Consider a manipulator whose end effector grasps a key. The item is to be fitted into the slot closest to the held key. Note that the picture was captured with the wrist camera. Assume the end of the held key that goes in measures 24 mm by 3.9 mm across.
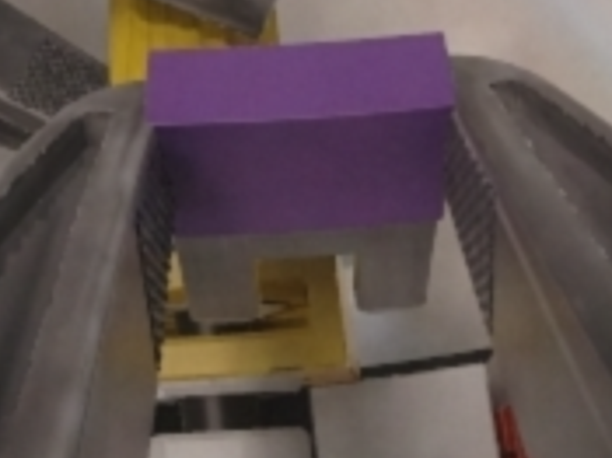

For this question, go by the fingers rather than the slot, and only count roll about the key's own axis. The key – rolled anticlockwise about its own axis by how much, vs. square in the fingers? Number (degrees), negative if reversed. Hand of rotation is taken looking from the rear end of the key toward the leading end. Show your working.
Across its leading end, its midline runs from (200,316) to (414,302)
Square in the fingers, that would run from (200,317) to (414,302)
So it's rolled about 0°
Answer: 0
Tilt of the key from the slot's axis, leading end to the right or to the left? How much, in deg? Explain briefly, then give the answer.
Leading end at (307,312)
30 mm back along its center line: (302,164)
If it were straight, that would be at (275,266)
The difference has a component of 26.3 px to the right
At about 11.99 px/mm, that's 26.3 / 11.99 = 2.2 mm
Its rear end leans asin(2.2 / 30) = 4° that way, so its leading end points to the left
Answer: 4° left
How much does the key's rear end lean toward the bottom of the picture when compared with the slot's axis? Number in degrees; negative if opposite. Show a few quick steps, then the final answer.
Leading end at (307,312)
30 mm back along its center line: (302,164)
If it were straight, that would be at (275,266)
The difference has a component of 104.9 px toward the top of the picture
At about 11.06 px/mm, that's 104.9 / 11.06 = 9.5 mm
Its rear end leans asin(9.5 / 30) = 18° that way, so its leading end points toward the bottom of the picture
Answer: -18
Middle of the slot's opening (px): (192,315)
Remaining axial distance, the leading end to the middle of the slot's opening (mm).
Unclear from nearly end-on: about 0 to 9 mm. A side view would help.
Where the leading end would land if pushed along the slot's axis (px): (309,314)
